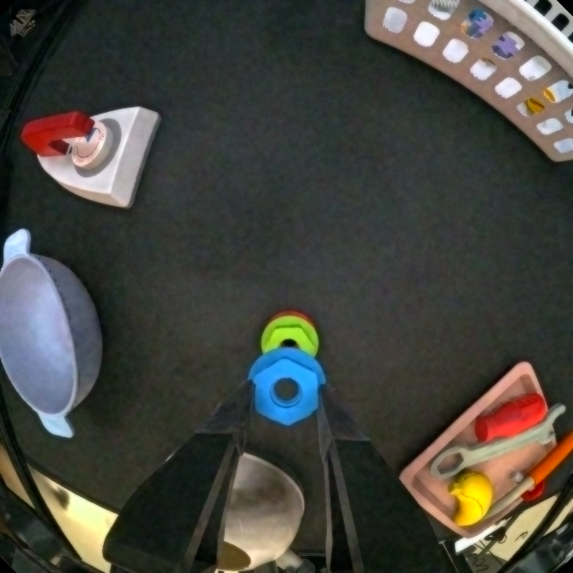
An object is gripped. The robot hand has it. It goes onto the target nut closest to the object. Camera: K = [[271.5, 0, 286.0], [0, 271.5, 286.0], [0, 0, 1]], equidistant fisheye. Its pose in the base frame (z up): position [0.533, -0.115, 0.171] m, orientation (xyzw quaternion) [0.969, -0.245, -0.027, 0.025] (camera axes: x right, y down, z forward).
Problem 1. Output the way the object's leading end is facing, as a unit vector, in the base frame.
[-0.12, -0.15, -0.98]

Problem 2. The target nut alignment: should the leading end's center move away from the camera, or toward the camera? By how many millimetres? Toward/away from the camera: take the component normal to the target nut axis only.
6.0 mm toward

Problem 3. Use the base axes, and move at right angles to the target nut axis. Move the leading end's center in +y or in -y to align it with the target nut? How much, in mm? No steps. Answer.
5.2 mm +y

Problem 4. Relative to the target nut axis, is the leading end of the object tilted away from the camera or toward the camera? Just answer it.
Away

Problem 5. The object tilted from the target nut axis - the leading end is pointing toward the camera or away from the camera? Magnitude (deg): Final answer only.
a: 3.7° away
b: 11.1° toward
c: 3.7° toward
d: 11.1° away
d

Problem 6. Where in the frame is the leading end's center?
[286, 385]

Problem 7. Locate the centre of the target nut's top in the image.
[289, 349]

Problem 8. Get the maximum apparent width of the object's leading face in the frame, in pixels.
78

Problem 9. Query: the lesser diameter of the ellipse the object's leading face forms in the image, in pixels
74

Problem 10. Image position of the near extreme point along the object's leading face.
[290, 347]

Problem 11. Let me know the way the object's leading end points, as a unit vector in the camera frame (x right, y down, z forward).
[0.01, 0.13, 0.99]

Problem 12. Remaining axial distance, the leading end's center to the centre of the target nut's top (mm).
34.6 mm

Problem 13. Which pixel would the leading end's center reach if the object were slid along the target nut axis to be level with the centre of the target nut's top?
[288, 360]

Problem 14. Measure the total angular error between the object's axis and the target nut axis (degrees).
11.1
